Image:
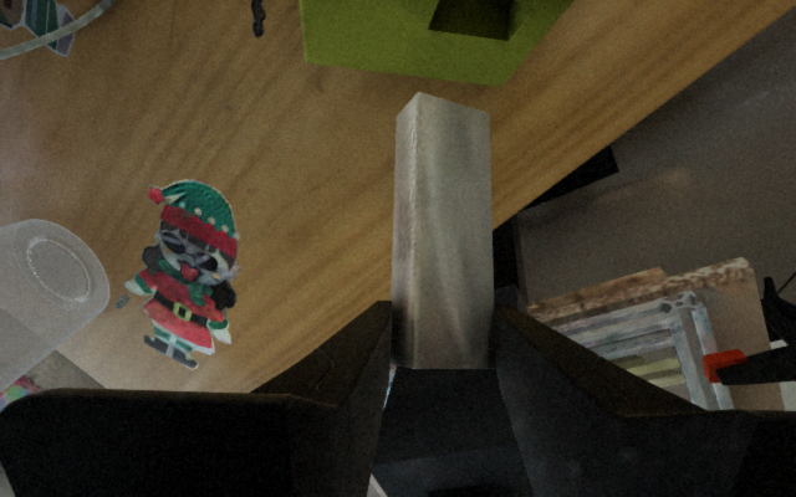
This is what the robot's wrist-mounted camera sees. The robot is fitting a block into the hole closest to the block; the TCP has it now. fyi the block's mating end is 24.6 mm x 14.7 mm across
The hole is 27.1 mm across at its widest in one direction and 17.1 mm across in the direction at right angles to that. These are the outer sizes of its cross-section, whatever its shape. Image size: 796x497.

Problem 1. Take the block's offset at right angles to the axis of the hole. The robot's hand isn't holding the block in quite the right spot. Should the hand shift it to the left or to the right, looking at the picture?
It should shift it to the right.
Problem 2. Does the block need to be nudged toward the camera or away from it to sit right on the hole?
Toward it
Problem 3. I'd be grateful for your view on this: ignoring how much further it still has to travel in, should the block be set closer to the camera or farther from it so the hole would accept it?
closer
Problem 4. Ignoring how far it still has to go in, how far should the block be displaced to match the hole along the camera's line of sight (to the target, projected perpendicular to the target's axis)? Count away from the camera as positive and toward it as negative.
-5.7 mm
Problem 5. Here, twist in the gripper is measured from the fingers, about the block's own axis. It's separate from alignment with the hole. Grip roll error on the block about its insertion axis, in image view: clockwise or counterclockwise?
clockwise
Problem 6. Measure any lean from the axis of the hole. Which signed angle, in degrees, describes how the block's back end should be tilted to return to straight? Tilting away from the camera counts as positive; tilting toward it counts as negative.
+6°
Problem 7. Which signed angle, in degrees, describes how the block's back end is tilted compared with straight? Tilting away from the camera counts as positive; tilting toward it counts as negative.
-6°
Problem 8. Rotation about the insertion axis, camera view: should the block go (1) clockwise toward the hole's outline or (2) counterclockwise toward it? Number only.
2
